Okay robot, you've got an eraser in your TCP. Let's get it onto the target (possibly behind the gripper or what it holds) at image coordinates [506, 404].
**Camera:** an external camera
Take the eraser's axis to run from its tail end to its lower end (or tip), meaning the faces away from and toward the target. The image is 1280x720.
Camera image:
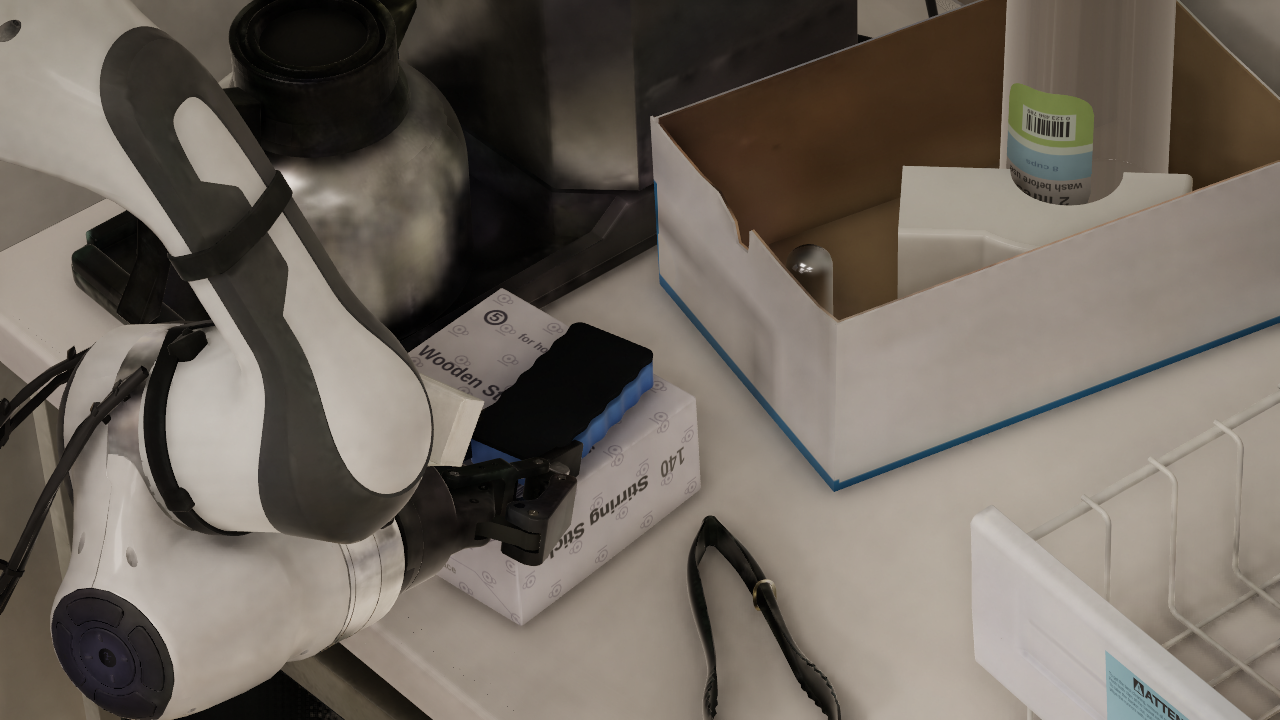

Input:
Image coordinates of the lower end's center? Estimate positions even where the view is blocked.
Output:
(563, 422)

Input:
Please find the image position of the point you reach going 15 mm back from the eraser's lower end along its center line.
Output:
(561, 401)

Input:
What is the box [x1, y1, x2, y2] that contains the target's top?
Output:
[317, 285, 696, 533]

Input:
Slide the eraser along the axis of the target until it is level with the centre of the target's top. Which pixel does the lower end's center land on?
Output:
(563, 424)

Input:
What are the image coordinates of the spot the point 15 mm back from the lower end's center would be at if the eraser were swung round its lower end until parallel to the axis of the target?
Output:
(562, 400)

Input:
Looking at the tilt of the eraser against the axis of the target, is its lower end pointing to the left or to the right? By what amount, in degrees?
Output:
0 degrees

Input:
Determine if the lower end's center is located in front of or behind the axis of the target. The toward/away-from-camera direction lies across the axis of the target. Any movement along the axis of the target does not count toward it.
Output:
In front

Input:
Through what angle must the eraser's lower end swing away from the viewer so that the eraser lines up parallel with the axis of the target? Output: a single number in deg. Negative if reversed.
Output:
-1

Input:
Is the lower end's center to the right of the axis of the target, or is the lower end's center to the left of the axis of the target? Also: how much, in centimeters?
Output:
2.96 cm right

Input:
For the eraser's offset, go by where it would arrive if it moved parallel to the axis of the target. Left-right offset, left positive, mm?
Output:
-29.6 mm

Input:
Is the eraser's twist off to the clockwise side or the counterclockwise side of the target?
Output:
counterclockwise

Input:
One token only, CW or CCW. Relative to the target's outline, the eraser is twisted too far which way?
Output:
CCW
